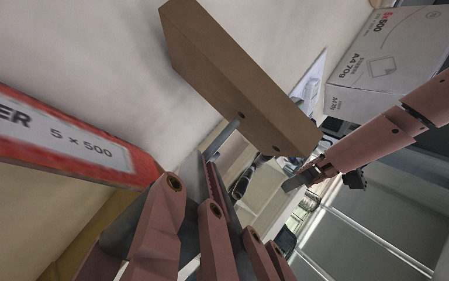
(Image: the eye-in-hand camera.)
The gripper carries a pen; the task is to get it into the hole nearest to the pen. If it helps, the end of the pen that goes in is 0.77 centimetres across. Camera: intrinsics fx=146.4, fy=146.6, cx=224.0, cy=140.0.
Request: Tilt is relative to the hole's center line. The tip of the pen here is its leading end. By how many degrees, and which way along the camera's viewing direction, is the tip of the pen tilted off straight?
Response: 5° toward the camera

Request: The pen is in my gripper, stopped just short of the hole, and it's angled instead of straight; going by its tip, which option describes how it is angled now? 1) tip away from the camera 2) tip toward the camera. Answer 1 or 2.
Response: 2
